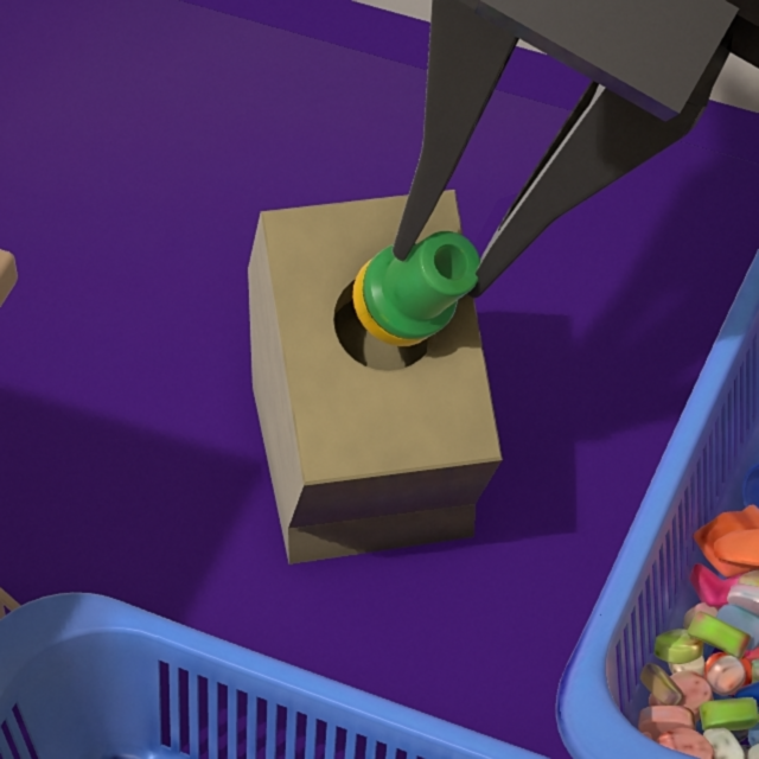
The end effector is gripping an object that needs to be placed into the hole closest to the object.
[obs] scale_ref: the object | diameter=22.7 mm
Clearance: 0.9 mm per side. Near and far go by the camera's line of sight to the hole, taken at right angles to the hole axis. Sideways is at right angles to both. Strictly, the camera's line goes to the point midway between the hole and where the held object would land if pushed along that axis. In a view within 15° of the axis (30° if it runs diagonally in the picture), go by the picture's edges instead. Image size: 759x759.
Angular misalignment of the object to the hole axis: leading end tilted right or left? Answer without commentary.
left
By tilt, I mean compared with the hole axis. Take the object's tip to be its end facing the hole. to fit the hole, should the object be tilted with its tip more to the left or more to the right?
right
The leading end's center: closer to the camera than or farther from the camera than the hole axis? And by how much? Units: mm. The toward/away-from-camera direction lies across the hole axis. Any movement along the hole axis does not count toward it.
farther, 4.0 mm
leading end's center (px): x=396, y=300
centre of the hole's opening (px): x=385, y=320
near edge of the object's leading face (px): x=381, y=342
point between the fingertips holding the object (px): x=438, y=268
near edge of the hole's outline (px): x=367, y=367
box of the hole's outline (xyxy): [333, 270, 437, 370]
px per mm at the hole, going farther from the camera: 4.0
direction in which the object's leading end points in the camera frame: [-0.39, 0.25, 0.89]
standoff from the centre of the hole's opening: 4.6 mm
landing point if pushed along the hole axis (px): x=394, y=306
